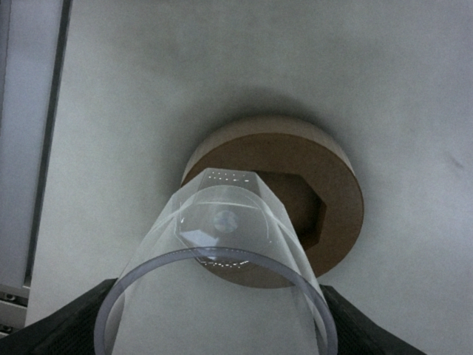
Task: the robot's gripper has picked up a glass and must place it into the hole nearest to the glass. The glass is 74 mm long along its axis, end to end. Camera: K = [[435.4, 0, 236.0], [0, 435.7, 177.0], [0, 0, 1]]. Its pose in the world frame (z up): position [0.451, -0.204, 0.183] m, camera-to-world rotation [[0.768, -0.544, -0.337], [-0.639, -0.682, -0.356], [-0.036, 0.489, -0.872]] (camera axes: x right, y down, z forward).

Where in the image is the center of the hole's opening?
(268, 219)

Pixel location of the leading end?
(226, 220)

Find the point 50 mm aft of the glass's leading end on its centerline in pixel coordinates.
(220, 295)

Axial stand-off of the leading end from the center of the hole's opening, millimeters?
11.9 mm

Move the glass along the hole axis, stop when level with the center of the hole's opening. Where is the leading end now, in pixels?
(227, 204)

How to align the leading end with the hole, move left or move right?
right

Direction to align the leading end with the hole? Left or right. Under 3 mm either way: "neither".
right

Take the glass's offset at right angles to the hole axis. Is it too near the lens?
Yes

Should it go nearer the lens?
No

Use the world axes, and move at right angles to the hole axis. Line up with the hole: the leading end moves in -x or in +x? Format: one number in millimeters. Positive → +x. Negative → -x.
9.4

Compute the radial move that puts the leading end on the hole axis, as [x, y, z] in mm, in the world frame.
[9.4, -17.7, 0.0]

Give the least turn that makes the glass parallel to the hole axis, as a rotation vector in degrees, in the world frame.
[4, -5, 0]

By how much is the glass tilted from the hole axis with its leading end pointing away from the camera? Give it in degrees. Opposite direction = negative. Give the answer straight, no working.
7

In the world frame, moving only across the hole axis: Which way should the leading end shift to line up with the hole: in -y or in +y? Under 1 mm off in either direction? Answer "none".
-y
